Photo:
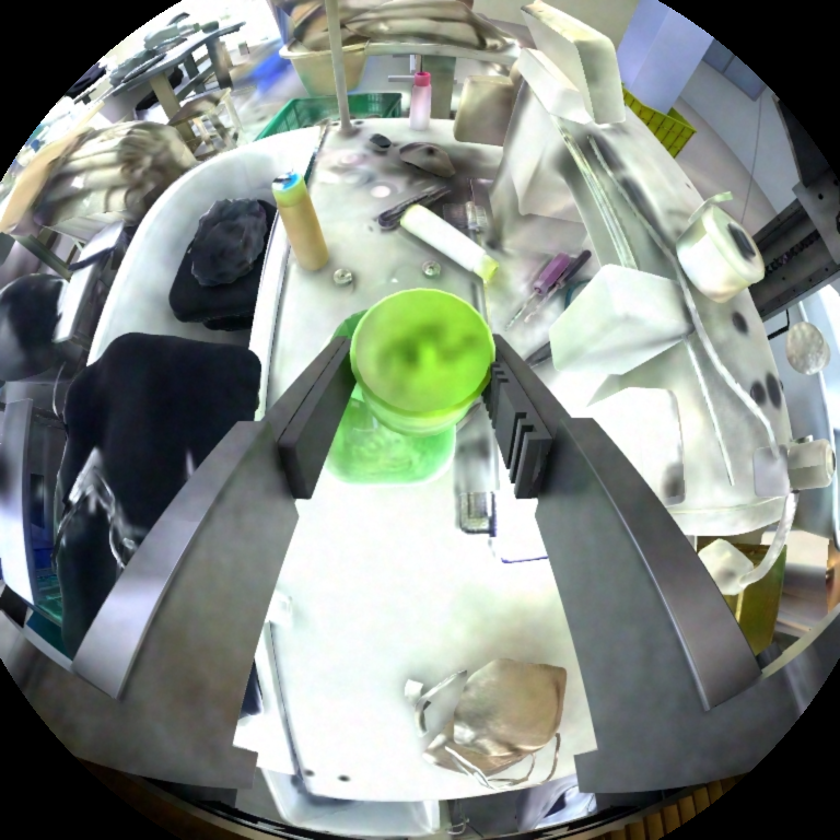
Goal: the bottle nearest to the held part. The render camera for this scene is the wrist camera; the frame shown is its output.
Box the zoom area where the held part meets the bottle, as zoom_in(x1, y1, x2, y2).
zoom_in(250, 200, 560, 510)
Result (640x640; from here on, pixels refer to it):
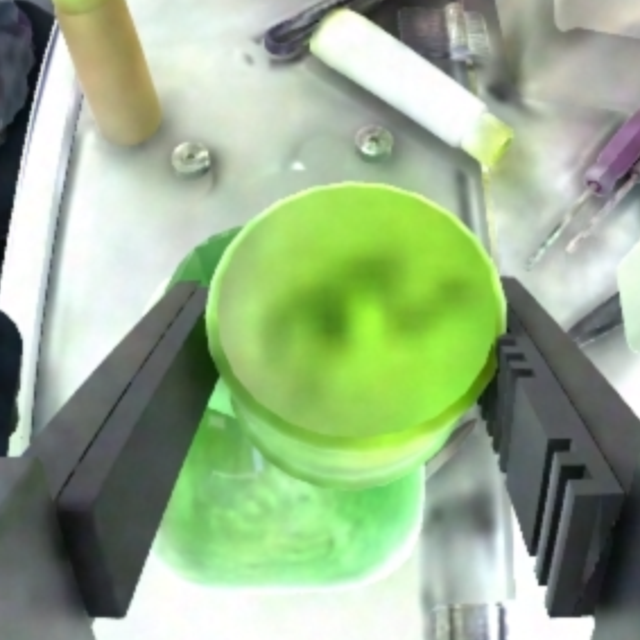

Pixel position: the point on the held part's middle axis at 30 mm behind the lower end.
(341, 297)

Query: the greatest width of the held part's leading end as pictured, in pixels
236 px

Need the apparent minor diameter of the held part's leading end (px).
224 px

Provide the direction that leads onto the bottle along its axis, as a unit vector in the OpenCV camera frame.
[-0.05, 0.20, 0.98]

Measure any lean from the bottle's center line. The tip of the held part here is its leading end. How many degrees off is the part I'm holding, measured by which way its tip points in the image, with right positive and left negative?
3.8°

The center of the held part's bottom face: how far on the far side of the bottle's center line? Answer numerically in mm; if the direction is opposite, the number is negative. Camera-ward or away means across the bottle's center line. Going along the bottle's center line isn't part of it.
-15.9

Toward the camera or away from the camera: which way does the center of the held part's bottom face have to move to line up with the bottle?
Away

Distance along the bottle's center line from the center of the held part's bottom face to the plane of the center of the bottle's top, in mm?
3.9 mm

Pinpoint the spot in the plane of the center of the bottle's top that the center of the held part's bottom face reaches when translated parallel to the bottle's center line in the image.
(345, 380)

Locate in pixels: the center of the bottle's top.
(249, 297)

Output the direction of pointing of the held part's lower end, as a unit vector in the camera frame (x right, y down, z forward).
[0.02, 0.17, 0.99]

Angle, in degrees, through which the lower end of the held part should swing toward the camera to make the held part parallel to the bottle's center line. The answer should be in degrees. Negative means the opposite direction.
1.2
